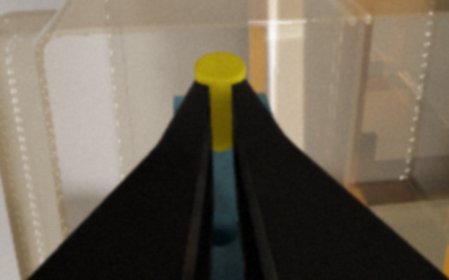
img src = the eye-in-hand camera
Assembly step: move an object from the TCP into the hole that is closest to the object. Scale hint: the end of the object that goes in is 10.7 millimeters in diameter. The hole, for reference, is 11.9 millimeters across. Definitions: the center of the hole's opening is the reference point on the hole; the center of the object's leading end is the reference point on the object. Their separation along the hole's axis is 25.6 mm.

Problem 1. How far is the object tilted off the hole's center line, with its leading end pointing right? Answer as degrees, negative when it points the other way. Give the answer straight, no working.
1
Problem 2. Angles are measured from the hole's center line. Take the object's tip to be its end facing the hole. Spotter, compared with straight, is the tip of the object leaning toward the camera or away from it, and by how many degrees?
Away from the camera, 8°
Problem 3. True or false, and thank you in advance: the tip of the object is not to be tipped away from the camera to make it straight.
True
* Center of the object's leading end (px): (219, 145)
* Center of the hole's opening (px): (217, 228)
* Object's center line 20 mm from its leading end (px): (219, 80)
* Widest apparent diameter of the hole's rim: 45 px
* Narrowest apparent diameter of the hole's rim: 35 px
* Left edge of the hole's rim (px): (195, 227)
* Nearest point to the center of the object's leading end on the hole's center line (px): (219, 147)
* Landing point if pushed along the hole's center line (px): (217, 226)
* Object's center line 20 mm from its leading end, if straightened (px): (221, 73)
